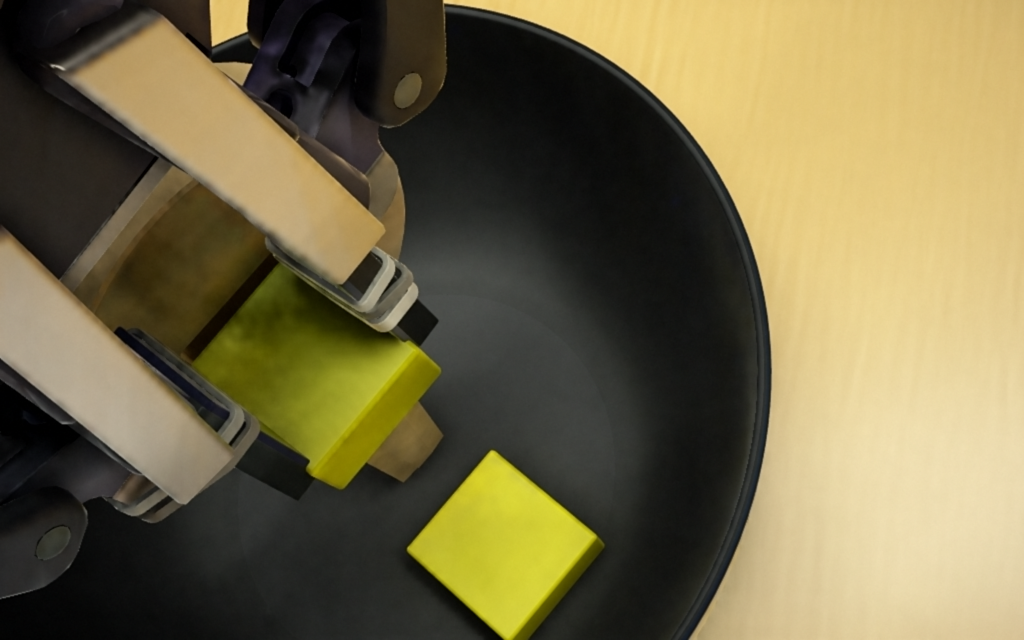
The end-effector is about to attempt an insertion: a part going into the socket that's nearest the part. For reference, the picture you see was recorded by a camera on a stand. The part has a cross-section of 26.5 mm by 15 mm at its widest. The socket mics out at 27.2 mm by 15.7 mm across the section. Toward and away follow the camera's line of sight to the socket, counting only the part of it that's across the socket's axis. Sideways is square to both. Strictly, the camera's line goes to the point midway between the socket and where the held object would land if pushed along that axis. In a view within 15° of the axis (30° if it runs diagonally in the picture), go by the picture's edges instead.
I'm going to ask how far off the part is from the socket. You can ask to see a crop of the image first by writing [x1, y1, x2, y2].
[70, 120, 410, 460]
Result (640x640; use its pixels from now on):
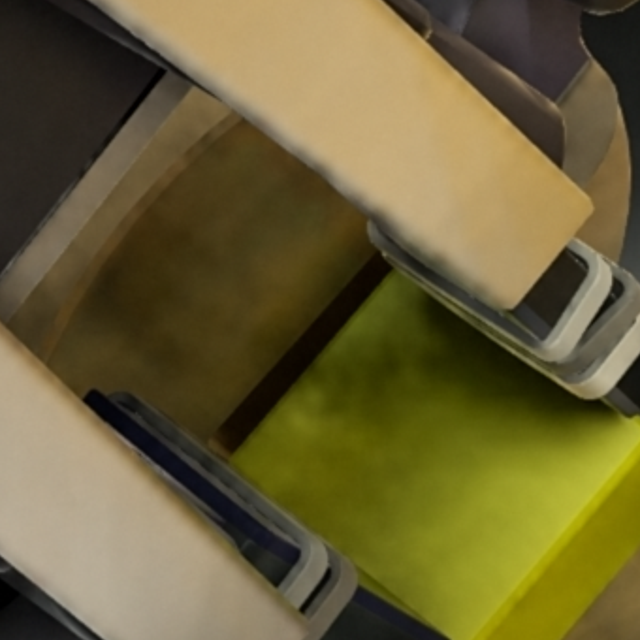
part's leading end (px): [353, 369]
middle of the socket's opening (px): [345, 361]
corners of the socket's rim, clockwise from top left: [409, 214], [477, 284], [284, 501], [204, 443]
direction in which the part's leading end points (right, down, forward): [-0.74, -0.59, 0.33]
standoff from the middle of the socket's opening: 2.2 mm
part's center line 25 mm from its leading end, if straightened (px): [535, 527]
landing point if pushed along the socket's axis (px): [337, 356]
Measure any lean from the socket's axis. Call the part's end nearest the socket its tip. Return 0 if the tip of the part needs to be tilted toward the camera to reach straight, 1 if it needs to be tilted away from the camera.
1
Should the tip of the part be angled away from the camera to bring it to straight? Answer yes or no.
yes
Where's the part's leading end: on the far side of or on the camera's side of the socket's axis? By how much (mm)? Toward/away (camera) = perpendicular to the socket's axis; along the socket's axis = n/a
camera's side, 1.5 mm
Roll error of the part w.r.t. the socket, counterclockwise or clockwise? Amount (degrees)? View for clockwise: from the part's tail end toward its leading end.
counterclockwise, 2.2 deg
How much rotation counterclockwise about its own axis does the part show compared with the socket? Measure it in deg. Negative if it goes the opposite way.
+2.2
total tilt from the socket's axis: 6.9 deg
